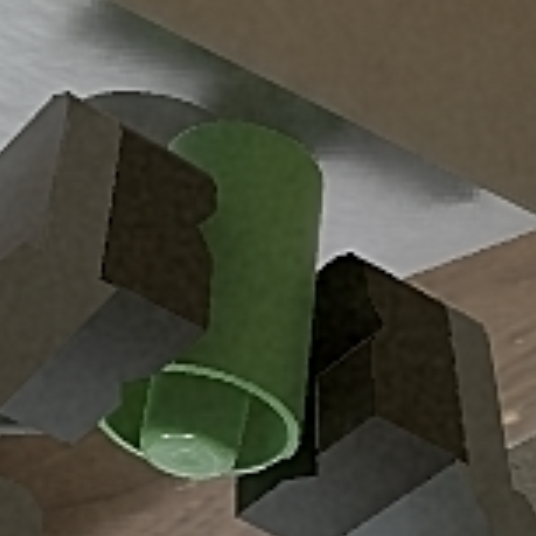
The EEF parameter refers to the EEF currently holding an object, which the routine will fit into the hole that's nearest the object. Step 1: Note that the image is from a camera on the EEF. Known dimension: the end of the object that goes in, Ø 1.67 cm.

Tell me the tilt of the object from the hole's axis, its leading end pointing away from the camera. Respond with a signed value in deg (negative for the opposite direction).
10.2
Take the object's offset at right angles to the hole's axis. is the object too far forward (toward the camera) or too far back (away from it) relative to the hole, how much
too far forward, 6.8 mm
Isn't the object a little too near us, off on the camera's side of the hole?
Yes
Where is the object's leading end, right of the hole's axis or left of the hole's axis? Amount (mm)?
Right, 9.2 mm
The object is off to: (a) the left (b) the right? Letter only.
b
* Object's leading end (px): (243, 173)
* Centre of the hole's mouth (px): (154, 137)
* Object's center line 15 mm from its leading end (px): (214, 318)
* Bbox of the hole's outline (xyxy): [65, 91, 242, 180]
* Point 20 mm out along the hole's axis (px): (110, 336)
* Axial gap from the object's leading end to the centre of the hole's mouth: 5.3 mm
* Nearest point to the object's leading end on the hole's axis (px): (143, 186)
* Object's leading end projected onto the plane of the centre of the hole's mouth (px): (251, 123)
